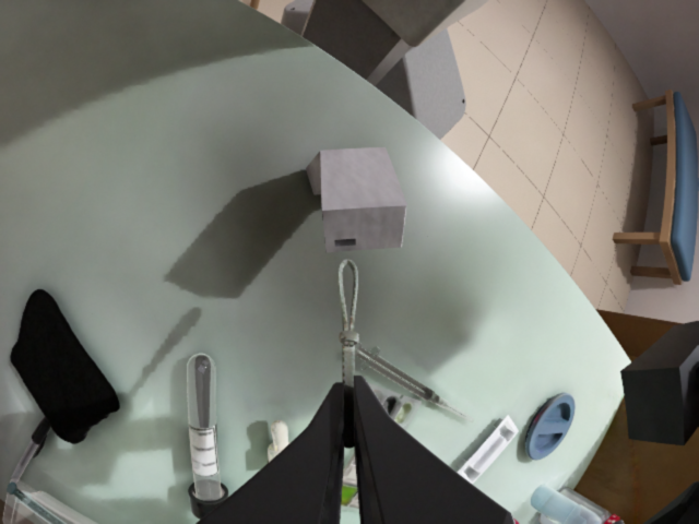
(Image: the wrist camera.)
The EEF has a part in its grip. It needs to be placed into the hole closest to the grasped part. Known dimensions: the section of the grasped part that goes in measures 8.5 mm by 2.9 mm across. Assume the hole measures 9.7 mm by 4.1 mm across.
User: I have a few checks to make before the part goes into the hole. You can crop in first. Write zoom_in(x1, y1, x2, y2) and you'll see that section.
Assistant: zoom_in(290, 220, 410, 340)
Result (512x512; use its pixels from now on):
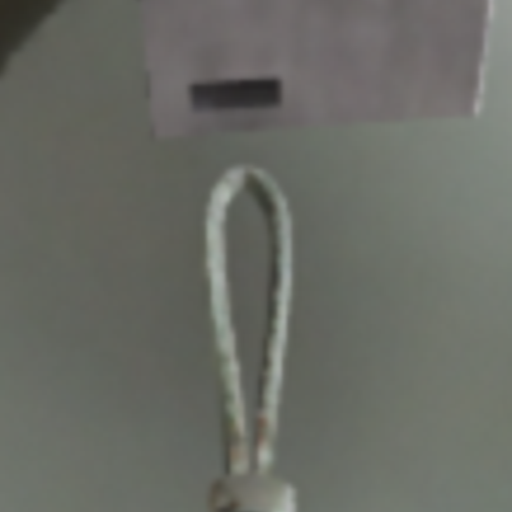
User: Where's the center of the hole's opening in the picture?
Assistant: (235, 94)
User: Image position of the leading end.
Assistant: (246, 177)
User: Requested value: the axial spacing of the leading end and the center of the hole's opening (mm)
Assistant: 7
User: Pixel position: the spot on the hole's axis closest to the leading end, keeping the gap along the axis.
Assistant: (240, 143)
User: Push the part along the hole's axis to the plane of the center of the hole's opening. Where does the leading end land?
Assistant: (241, 128)
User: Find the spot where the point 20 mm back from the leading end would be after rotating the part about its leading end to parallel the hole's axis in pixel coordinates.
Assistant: (262, 325)
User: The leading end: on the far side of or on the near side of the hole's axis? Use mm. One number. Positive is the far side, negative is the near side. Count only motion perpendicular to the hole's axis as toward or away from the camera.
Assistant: 5
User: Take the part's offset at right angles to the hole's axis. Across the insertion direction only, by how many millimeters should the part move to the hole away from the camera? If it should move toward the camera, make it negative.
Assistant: -5 mm
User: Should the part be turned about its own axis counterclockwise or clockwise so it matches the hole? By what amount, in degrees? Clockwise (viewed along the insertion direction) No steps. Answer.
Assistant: 12° counterclockwise
